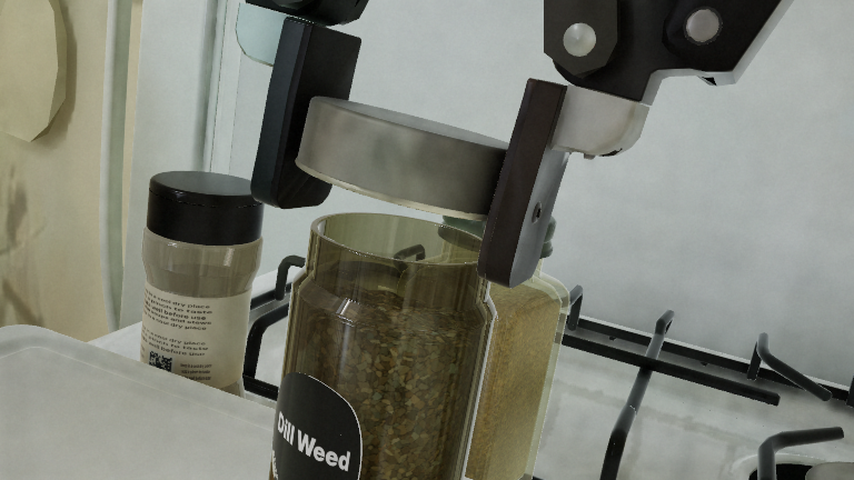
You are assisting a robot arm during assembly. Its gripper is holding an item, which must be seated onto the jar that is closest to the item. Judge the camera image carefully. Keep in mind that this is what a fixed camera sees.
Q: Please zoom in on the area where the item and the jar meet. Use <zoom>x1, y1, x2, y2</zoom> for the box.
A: <zoom>190, 30, 550, 390</zoom>
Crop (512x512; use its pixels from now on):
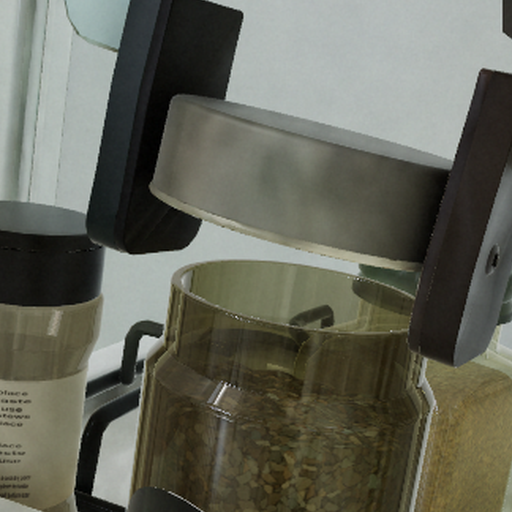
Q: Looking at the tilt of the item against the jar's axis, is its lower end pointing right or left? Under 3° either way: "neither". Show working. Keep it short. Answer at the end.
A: Lower end at (306, 226)
10 mm back along its center line: (324, 157)
If it were straight, that would be at (317, 156)
The difference has a component of 6.5 px right
At about 7.18 px/mm, that's 6.5 / 7.18 = 0.9 mm
Its top leans asin(0.9 / 10) = 5° that way, so its lower end points left
Answer: Left
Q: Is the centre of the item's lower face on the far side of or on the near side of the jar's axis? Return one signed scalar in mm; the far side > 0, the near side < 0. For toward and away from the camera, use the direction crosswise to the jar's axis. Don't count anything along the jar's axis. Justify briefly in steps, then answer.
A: Lower end at (306, 226), jar at (304, 293)
Gap along the axis ≈ 10.7 mm
Pushed straight on, it lands at (295, 299)
Its miss has a component of 7.0 px to the near side
Scale that way ≈ 1.7 px/mm
Offset = 7.0 / 1.7 = 4.1 mm
Answer: -4.1
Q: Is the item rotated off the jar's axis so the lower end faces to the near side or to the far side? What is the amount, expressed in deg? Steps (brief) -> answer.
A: If it were straight, the item would be seen about 79° from end-on
It's seen about 82° from end-on
Its top leans 82 - 79 = 3° to the far side, so its lower end points to the near side
Answer: 3° to the near side
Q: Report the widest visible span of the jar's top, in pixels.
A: 269
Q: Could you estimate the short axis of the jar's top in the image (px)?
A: 66
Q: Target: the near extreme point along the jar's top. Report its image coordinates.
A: (298, 329)
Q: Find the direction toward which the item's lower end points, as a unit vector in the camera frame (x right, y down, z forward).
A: [-0.25, 0.95, 0.19]
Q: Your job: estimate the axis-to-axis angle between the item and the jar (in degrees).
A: 6
